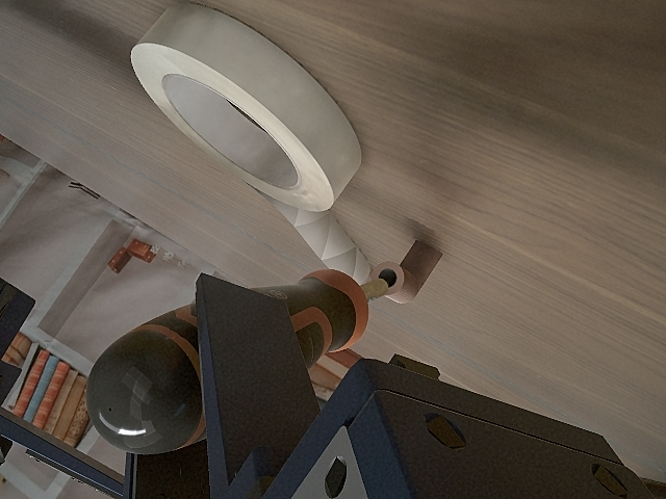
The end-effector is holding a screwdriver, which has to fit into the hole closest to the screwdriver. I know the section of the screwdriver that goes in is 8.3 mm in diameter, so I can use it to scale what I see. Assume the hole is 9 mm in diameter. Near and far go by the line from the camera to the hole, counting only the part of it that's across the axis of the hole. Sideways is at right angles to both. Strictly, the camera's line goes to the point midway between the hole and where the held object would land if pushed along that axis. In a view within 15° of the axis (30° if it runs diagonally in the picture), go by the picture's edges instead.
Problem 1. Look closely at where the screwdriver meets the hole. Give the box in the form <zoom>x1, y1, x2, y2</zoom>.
<zoom>340, 230, 450, 340</zoom>
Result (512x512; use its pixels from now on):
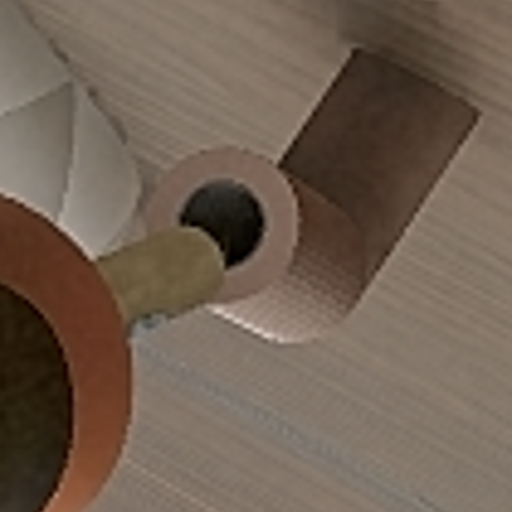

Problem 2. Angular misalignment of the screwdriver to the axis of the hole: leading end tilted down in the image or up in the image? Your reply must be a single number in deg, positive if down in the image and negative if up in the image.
-19

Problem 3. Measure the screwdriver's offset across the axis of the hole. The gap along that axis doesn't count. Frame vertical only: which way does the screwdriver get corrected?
Toward the top

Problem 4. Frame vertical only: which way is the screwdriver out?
Toward the bottom

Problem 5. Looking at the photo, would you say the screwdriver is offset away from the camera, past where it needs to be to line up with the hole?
No

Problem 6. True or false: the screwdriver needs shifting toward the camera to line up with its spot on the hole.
False
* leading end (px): (185, 266)
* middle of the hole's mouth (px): (221, 225)
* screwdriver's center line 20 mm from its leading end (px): (103, 303)
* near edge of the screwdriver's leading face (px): (221, 286)
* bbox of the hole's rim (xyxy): [179, 183, 263, 267]
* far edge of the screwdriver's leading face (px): (149, 247)
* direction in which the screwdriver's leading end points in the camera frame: [0.44, -0.12, 0.89]
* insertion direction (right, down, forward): [0.34, 0.20, 0.92]
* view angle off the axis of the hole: 18 degrees
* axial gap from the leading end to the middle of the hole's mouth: 21.4 mm
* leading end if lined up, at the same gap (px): (163, 190)
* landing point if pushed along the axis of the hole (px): (242, 296)
